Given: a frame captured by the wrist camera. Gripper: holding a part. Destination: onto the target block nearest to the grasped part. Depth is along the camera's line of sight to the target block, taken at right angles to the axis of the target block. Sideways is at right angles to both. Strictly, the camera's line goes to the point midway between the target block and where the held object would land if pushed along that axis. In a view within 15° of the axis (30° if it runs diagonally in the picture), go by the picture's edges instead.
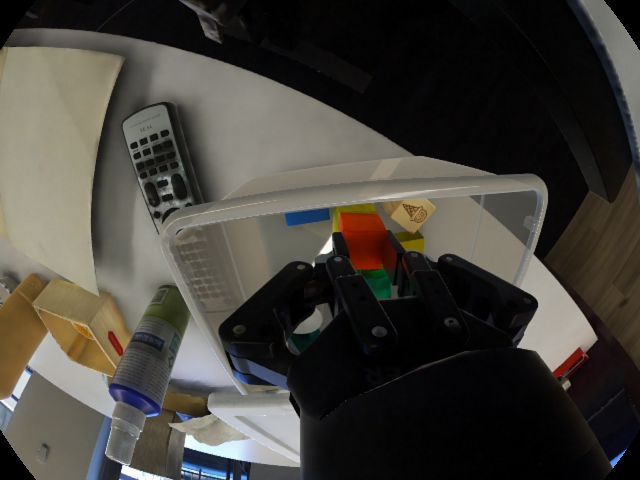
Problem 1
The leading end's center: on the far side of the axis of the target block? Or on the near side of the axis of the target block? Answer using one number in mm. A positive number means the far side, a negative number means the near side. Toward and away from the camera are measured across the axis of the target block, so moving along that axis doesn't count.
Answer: -2.2
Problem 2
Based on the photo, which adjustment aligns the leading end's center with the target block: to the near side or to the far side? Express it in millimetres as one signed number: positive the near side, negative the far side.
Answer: -2.2
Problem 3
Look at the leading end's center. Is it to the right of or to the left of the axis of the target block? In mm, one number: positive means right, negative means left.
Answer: -0.2
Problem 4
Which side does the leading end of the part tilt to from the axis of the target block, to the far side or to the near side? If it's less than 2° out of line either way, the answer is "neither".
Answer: neither
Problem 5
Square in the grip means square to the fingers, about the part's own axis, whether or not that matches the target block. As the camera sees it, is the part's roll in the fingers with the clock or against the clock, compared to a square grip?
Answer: with the clock
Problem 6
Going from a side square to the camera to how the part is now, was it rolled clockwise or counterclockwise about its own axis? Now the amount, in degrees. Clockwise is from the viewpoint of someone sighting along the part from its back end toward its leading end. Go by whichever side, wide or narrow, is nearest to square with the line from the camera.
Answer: Clockwise, 24°
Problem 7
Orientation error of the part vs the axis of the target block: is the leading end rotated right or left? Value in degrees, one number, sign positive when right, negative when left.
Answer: +1
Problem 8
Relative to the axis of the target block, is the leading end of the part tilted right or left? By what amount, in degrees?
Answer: Right, 1°
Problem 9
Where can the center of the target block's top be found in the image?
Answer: (357, 230)
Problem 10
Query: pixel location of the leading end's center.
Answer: (357, 230)
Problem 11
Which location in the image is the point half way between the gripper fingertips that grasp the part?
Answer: (360, 243)
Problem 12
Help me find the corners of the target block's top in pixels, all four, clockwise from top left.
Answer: (338, 212), (378, 212), (374, 246), (336, 247)
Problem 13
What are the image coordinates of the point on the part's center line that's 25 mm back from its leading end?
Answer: (364, 249)
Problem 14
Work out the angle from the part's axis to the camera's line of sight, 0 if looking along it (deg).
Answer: 31°
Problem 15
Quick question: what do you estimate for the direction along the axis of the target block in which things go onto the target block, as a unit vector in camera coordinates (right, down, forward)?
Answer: [-0.07, -0.51, 0.86]
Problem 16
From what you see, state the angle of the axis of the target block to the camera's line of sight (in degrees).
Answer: 31°
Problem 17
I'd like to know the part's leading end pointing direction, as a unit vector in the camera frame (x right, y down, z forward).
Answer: [-0.06, -0.52, 0.85]
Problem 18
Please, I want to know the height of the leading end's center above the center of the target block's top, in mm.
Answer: 4.2 mm
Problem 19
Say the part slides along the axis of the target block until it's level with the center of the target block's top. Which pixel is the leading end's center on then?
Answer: (356, 228)
